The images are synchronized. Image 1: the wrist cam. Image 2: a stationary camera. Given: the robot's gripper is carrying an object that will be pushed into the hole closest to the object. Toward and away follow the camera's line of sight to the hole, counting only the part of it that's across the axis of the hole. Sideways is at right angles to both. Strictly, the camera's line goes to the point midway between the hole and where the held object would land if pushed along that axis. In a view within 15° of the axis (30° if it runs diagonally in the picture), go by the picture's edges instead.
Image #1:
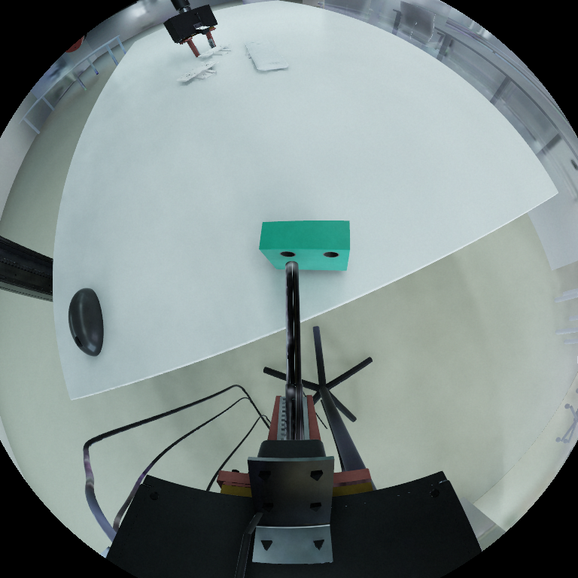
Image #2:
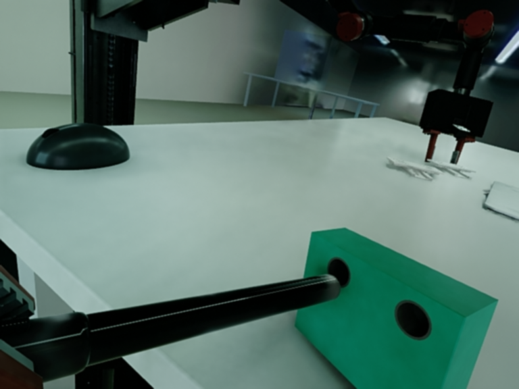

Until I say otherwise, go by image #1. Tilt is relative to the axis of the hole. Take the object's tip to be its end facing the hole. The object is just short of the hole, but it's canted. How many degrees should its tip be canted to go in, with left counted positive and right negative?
-5°

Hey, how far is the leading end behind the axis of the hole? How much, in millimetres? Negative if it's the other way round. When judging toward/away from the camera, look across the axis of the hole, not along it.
3.4

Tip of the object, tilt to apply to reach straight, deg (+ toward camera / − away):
9°

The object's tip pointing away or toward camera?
away
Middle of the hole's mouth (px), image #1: (287, 254)
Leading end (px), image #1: (291, 263)
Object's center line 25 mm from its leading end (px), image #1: (292, 291)
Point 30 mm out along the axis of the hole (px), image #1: (284, 289)
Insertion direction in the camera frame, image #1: [0.08, -0.98, 0.19]
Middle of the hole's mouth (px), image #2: (338, 272)
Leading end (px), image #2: (331, 286)
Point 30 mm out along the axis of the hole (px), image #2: (286, 284)
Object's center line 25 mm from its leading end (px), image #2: (293, 294)
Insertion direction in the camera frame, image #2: [0.84, -0.03, 0.54]
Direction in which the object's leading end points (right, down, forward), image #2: [0.74, 0.08, 0.66]
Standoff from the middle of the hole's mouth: 6.4 mm
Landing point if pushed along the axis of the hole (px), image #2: (341, 283)
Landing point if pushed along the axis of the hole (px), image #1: (292, 256)

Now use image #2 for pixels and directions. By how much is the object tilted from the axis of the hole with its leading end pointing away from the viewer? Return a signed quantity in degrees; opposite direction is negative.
10

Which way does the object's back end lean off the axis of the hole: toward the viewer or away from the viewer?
Toward

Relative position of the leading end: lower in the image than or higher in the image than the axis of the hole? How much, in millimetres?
Lower, 5.1 mm

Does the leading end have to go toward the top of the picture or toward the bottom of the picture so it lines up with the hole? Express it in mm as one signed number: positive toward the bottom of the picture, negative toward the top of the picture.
-5.1
